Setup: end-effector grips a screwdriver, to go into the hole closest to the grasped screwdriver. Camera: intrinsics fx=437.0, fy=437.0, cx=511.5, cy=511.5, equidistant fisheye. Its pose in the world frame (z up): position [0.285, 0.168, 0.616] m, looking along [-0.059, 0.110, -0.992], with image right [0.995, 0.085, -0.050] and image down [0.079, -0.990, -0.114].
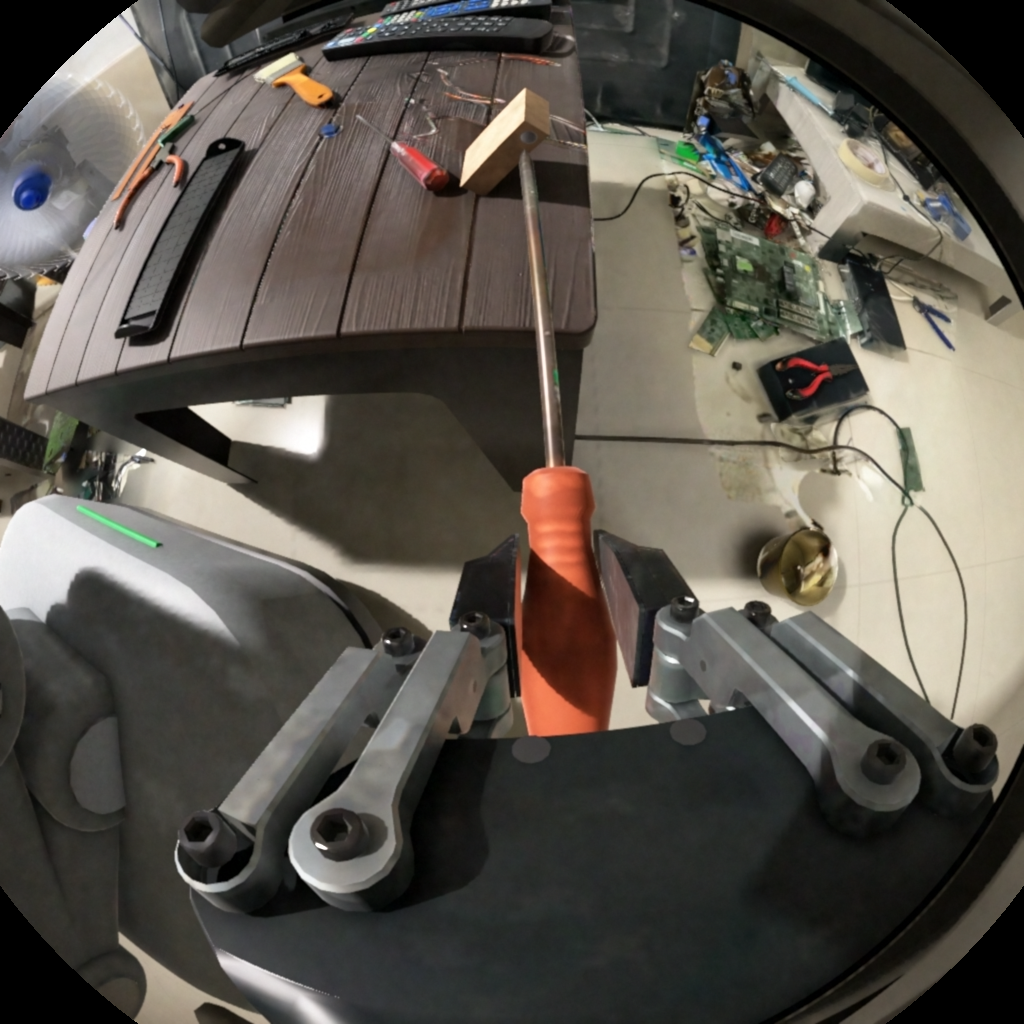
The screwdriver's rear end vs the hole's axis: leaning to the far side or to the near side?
far side

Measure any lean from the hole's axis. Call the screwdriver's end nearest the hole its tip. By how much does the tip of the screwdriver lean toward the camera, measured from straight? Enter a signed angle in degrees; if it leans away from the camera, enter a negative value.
2°

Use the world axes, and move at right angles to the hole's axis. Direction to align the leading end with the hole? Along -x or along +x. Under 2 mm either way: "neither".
neither

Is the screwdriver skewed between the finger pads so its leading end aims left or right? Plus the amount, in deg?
0°

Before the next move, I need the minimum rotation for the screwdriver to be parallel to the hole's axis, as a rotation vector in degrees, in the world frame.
[-3, 0, -5]

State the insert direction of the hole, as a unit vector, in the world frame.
[-0.05, 1.00, 0.00]

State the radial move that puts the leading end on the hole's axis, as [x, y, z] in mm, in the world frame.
[1.6, 0.1, 0.5]

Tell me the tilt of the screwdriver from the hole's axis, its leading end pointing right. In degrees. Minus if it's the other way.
-6

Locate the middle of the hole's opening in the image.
[528, 137]

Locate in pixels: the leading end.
[524, 149]

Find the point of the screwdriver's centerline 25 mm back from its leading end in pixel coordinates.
[529, 185]

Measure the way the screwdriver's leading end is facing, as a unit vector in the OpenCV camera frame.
[-0.06, -1.00, 0.07]

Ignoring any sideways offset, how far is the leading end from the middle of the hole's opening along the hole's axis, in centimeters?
0.98 cm

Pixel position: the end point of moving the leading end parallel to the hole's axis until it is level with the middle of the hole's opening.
[524, 138]

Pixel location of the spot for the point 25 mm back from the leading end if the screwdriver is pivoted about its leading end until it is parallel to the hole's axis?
[523, 184]
